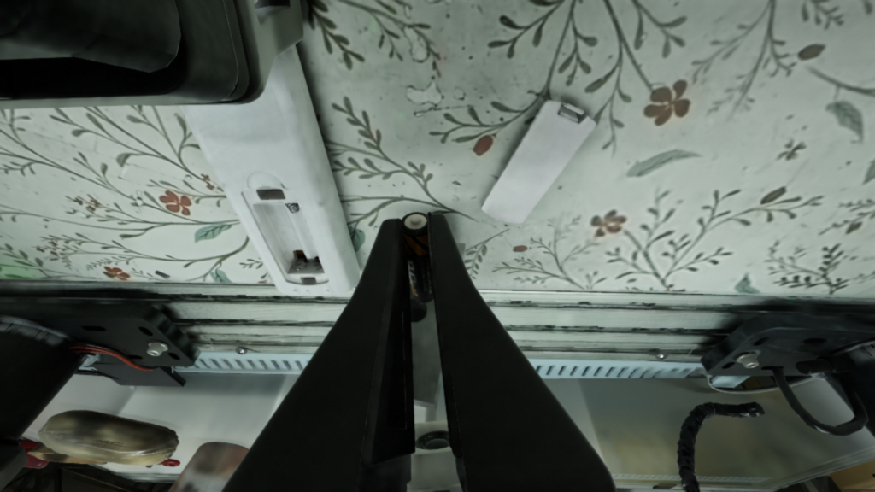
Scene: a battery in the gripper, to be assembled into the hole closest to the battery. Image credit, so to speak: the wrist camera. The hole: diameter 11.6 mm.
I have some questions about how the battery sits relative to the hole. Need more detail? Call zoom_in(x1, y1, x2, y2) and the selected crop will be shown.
zoom_in(370, 220, 500, 350)
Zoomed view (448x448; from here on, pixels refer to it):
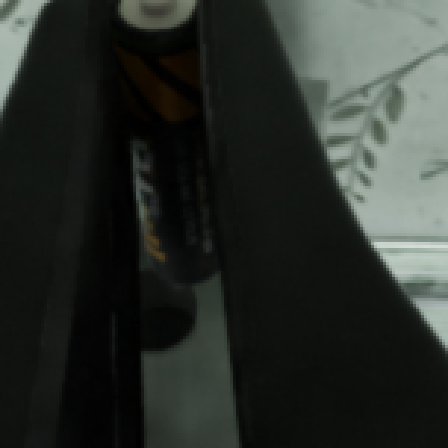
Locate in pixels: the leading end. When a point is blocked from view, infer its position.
[188, 253]
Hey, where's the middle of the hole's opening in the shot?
[153, 309]
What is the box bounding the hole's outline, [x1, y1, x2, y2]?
[110, 268, 197, 351]
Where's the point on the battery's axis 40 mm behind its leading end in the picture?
[160, 27]
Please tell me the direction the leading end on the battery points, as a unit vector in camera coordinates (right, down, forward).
[0.04, 0.67, 0.74]
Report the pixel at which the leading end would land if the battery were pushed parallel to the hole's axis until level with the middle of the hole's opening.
[193, 282]
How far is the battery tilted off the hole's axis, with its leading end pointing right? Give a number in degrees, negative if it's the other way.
-2
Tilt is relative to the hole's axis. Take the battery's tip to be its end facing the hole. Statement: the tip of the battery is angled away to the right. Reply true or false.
false
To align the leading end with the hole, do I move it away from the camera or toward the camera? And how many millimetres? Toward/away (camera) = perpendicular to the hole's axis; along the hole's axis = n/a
Toward, 2.4 mm
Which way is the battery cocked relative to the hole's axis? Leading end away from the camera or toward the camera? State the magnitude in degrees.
Toward, 8 degrees
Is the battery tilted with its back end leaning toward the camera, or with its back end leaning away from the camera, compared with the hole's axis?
Away
